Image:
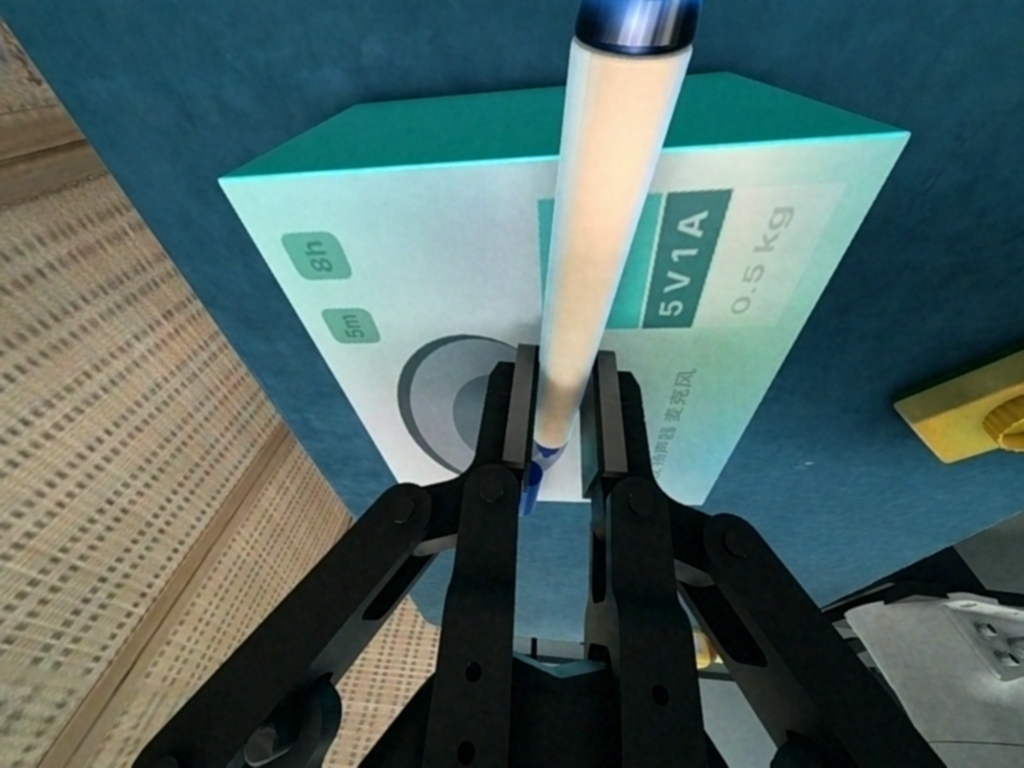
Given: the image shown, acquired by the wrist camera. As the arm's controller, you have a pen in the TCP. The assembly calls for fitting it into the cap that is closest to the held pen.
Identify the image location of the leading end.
x=546, y=453

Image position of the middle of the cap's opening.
x=527, y=472

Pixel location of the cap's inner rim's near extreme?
x=524, y=485

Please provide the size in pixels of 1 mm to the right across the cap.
2.2

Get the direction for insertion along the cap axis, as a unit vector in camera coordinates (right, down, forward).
[-0.06, 0.71, 0.70]

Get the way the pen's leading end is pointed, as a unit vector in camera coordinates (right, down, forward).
[0.00, 0.55, 0.83]

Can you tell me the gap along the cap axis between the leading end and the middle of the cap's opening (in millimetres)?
13

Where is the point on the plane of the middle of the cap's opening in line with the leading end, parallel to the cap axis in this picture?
x=542, y=470

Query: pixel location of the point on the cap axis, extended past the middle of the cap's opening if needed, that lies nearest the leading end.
x=529, y=455

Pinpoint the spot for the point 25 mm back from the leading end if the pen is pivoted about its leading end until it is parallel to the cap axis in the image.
x=554, y=415

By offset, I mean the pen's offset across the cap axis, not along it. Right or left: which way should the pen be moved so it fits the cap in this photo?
left

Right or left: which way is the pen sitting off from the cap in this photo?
right

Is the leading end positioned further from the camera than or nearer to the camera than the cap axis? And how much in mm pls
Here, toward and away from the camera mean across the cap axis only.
3 mm further

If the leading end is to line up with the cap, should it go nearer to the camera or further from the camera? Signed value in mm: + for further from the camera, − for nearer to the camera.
-3

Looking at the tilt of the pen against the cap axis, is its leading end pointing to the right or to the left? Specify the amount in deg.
1° right

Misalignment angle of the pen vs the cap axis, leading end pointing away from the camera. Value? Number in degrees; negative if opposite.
12

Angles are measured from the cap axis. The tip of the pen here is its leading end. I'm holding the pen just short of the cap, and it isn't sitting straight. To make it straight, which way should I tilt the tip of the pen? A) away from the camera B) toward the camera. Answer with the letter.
B

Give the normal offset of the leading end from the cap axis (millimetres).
7
